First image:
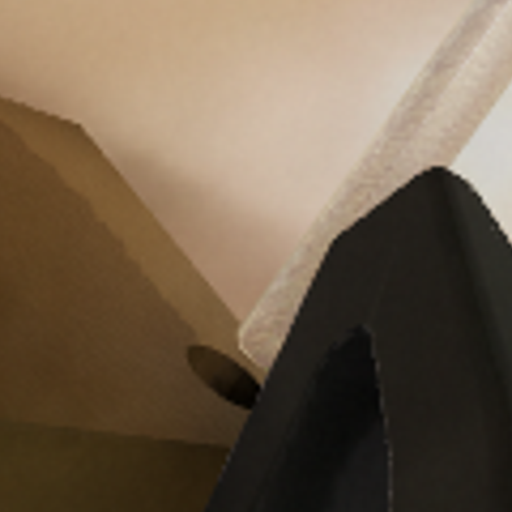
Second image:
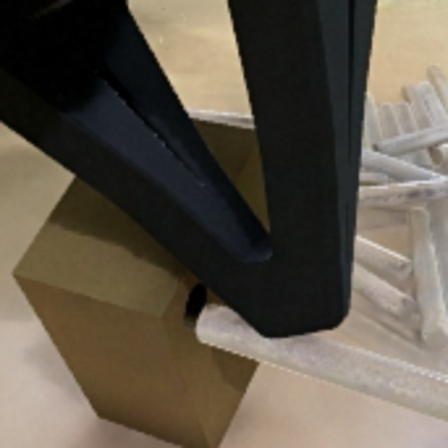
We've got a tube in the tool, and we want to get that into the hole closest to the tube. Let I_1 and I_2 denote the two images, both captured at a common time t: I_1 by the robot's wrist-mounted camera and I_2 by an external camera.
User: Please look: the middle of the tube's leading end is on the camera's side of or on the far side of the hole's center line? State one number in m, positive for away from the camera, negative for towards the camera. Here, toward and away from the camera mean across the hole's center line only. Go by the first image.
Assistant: 0.0020
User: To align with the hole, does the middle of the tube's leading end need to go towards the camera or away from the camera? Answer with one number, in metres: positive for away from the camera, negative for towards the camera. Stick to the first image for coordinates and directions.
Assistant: -0.0020
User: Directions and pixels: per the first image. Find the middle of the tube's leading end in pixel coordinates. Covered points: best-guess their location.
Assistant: [265, 357]
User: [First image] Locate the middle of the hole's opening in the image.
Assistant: [227, 377]
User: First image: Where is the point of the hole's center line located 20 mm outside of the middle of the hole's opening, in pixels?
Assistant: [358, 196]
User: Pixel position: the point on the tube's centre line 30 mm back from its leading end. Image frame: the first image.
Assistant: [462, 81]
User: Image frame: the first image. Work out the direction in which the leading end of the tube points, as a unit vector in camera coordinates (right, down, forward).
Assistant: [-0.57, 0.81, 0.14]
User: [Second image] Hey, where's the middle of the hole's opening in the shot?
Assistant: [195, 306]
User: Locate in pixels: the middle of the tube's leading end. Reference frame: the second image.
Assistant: [203, 321]
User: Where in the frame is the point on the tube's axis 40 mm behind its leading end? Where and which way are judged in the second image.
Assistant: [433, 394]
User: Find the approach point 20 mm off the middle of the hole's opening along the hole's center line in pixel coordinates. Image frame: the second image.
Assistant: [302, 336]
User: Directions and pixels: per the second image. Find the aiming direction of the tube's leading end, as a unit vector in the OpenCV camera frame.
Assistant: [-0.87, -0.32, 0.38]
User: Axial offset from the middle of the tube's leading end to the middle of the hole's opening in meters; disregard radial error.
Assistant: 0.0028 m
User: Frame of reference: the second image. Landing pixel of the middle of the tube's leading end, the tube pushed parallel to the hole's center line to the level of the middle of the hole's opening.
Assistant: [189, 317]
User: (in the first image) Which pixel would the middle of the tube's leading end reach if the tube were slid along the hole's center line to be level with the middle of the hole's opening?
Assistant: [247, 381]
